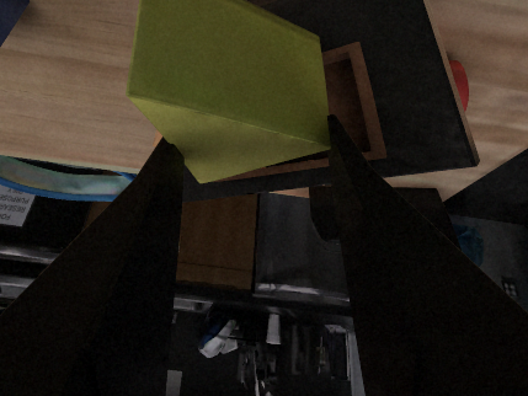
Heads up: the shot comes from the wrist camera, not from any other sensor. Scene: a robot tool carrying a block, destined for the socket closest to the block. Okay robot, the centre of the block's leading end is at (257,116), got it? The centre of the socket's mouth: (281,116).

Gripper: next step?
Swing the block's back end 10° toward the bottom of the picture and 19° to the near side, pivoting on its leading end. Twist it 3° clockwise, as seen from its back end. Shift the block 3.3 mm to the far side. Then slide it straight in.
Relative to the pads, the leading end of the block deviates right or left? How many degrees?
46° right
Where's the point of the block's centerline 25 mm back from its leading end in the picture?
(206,103)
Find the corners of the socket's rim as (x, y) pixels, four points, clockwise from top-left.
(210,89), (348,52), (373,151), (221,174)
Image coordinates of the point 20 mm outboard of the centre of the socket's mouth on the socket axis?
(259,116)
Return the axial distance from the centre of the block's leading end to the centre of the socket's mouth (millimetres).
27.7
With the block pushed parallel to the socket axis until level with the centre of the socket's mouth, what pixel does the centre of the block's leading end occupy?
(287,117)
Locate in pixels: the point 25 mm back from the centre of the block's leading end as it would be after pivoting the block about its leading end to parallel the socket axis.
(221,115)
